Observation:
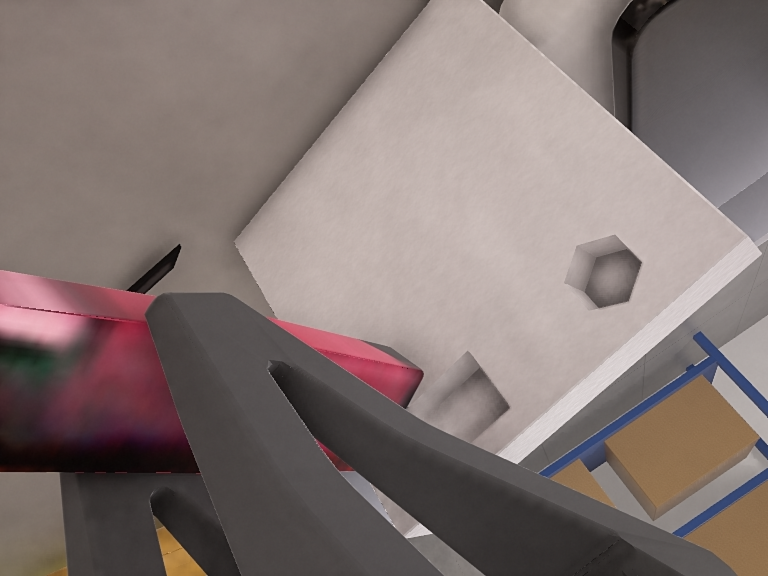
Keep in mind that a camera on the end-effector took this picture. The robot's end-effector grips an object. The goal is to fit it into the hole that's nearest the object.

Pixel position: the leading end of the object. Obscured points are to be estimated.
(384, 408)
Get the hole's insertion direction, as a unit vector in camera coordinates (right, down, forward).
[0.59, 0.18, 0.79]
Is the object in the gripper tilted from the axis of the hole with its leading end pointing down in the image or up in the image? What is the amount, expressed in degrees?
0°
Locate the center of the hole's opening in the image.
(442, 420)
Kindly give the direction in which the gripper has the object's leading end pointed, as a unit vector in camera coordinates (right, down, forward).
[0.58, 0.18, 0.79]
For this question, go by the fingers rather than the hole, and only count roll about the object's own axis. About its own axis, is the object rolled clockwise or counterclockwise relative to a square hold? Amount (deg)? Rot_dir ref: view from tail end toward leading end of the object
Counterclockwise, 18°
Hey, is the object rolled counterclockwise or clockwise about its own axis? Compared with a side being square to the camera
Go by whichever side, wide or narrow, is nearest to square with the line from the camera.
Clockwise
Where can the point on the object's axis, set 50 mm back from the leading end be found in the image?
(178, 392)
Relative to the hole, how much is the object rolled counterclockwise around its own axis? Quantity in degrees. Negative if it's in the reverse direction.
19
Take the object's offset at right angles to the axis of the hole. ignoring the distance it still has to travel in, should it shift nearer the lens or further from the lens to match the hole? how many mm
nearer the lens, 2.5 mm
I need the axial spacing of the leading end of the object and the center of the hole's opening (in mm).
18.1 mm
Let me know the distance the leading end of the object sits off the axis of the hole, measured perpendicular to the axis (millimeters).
3.1 mm
